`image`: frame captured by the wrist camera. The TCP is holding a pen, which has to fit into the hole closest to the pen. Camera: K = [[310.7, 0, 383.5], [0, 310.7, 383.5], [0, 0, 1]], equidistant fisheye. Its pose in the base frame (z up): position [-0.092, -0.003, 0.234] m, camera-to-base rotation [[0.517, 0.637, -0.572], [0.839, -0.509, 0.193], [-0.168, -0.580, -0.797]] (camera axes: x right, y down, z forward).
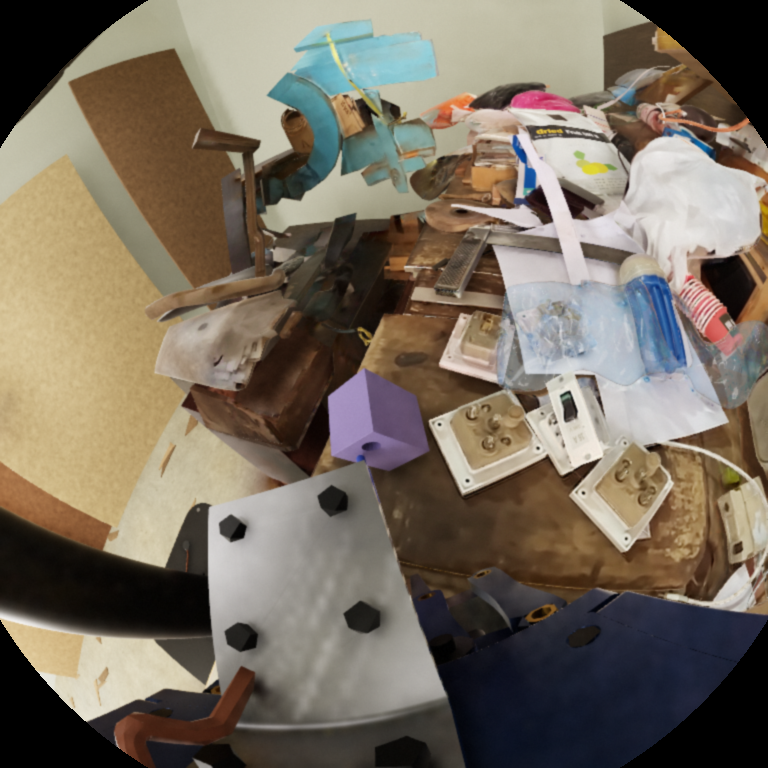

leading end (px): (360, 456)
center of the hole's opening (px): (371, 446)
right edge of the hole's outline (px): (381, 445)
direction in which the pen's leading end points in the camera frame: [-0.27, -0.62, 0.74]
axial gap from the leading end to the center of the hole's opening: 2 mm
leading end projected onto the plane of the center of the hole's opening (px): (359, 454)
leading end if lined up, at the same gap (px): (371, 448)
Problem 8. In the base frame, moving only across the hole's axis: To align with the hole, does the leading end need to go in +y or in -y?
+y
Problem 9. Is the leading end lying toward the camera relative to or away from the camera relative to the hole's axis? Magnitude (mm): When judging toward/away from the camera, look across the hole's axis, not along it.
away, 10 mm
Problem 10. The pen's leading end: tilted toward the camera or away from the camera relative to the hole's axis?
away
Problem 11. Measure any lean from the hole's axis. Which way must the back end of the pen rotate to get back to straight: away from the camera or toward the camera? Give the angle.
Away from the camera, 12°
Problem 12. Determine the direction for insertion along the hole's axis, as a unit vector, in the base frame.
[-0.92, 0.40, 0.00]
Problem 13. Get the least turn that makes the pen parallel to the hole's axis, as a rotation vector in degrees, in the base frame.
[4, 10, -9]
